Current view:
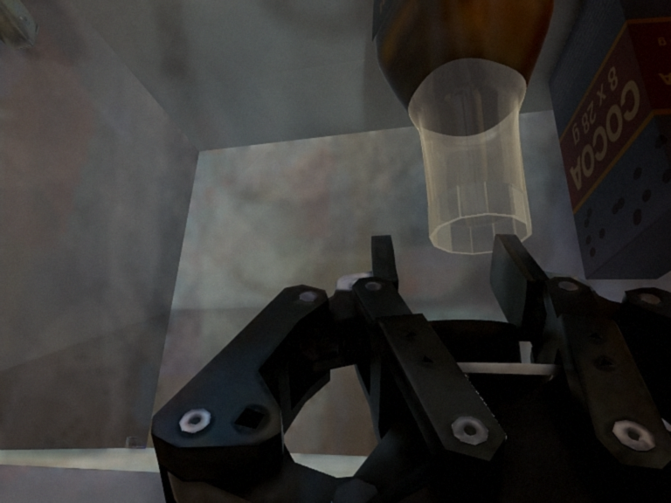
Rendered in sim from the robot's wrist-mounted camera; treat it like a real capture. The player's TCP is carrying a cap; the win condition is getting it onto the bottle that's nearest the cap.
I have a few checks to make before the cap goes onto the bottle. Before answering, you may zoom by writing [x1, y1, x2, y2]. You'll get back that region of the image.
[270, 170, 530, 430]
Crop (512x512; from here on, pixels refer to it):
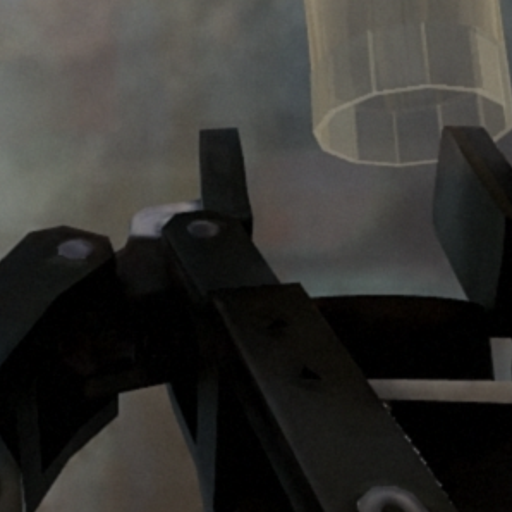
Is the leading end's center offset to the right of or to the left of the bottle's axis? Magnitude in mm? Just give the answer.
11.8 mm left
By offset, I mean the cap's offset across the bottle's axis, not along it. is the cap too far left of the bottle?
yes
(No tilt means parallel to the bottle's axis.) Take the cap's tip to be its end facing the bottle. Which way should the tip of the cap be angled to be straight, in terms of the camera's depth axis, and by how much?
Away from the camera, 5°
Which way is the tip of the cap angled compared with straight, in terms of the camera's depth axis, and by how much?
Toward the camera, 5°
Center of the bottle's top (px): [412, 129]
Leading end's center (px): [356, 313]
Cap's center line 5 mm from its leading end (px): [358, 343]
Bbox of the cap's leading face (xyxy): [236, 294, 485, 327]
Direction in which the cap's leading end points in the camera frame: [0.01, -0.96, 0.30]
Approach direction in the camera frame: [0.03, -0.92, 0.38]
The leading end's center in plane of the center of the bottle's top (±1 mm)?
No
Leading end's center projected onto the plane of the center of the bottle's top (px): [344, 128]
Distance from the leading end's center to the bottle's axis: 12.2 mm
